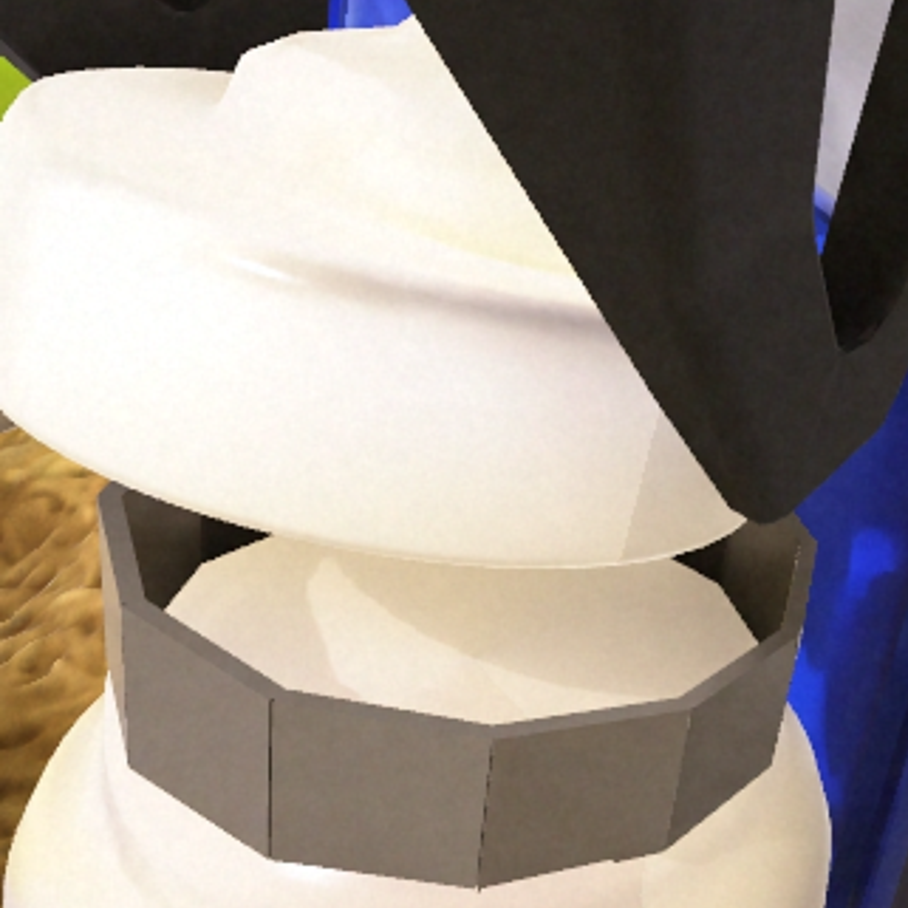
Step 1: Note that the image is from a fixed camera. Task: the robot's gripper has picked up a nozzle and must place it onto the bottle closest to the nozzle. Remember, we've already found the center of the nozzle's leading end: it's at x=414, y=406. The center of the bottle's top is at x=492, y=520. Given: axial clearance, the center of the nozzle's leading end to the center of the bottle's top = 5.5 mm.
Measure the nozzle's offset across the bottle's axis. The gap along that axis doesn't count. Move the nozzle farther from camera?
No
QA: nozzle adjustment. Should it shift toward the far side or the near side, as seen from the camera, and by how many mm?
Near side, 6.4 mm
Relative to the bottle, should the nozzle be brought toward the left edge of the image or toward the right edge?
It should be brought toward the right edge.
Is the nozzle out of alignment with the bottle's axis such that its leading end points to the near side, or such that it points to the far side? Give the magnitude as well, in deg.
8° to the near side
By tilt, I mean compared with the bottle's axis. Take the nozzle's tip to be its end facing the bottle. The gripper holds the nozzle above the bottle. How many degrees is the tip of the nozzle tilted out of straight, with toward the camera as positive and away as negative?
+8°
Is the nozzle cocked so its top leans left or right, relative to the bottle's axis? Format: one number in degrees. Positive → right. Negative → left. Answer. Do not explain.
+8
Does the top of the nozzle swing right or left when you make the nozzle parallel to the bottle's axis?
left
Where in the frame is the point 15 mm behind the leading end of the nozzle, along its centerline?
x=458, y=219
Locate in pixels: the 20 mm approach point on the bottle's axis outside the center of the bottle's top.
x=516, y=278
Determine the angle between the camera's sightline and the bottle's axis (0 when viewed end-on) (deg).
57
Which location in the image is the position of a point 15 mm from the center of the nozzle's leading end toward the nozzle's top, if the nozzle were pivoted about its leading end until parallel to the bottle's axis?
x=426, y=221
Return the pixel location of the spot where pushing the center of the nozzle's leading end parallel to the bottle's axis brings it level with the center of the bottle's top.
x=410, y=468
